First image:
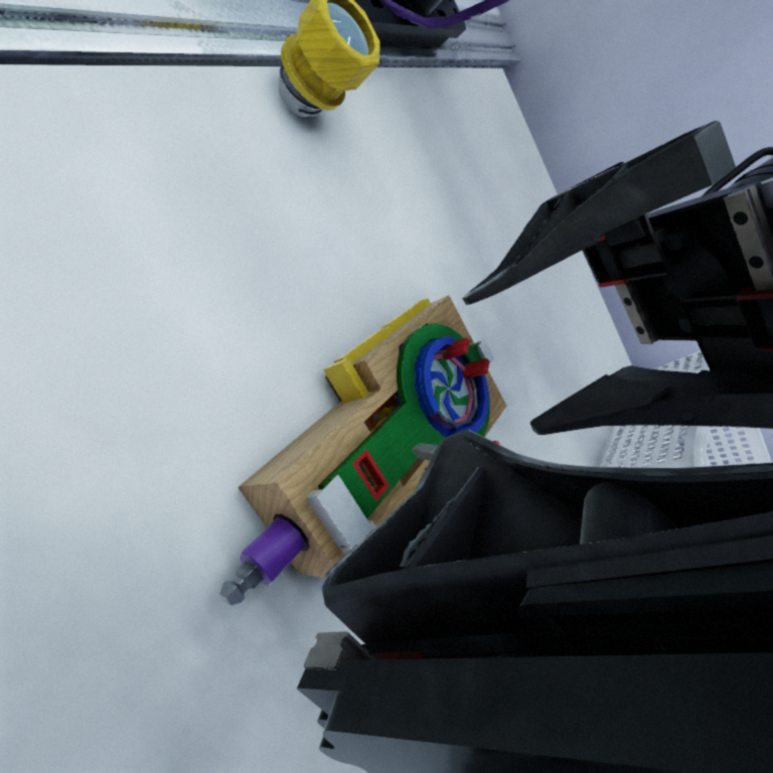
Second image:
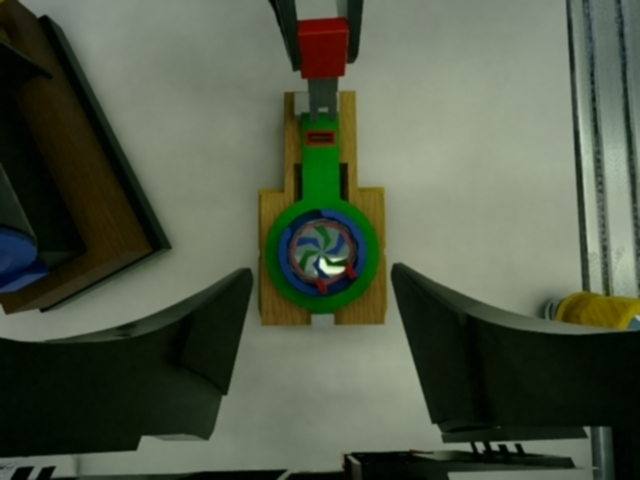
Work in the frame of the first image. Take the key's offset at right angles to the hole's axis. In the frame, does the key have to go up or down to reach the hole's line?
It has to go down in the frame.
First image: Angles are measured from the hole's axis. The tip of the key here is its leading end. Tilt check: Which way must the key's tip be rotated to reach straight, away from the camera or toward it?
The tip must be rotated 14° toward the camera.
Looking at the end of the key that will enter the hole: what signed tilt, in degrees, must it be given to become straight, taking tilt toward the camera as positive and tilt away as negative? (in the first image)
14°
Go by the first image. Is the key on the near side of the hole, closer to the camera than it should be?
No
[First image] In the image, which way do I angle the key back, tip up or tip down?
Tip down
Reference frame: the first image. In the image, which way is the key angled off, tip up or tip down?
Tip up
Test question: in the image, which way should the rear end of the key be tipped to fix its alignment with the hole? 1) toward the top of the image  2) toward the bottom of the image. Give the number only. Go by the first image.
1
